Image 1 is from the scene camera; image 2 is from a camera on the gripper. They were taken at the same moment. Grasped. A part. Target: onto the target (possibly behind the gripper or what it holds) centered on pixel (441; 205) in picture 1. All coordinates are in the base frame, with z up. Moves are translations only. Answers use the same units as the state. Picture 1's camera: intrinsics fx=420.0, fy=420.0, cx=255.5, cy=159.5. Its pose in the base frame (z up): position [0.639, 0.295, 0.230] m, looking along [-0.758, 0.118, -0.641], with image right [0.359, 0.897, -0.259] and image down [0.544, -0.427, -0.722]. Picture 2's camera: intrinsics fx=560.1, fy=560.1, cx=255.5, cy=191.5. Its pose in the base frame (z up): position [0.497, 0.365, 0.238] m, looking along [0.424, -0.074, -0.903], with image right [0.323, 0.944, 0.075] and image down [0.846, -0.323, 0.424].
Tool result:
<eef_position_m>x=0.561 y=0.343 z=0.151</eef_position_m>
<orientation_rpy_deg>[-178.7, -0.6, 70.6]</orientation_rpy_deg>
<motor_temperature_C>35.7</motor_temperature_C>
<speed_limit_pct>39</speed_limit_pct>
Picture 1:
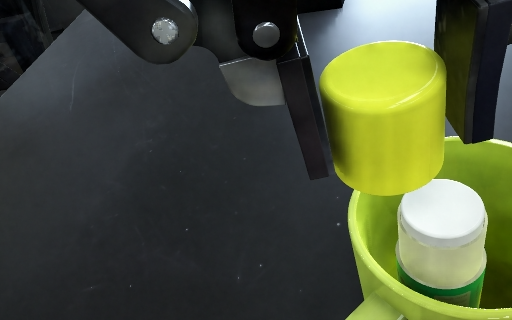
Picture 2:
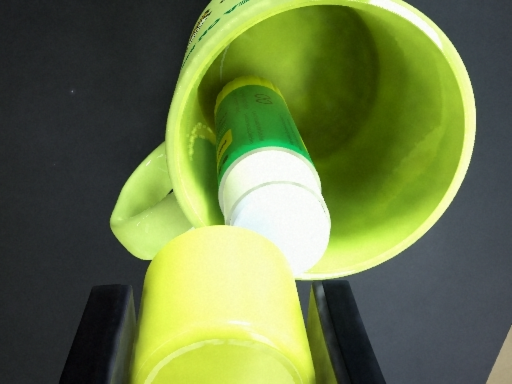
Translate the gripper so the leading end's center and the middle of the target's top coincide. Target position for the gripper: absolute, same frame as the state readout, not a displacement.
x=0.568 y=0.357 z=0.127
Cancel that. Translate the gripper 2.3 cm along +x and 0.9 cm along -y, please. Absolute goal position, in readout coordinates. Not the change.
x=0.584 y=0.334 z=0.151
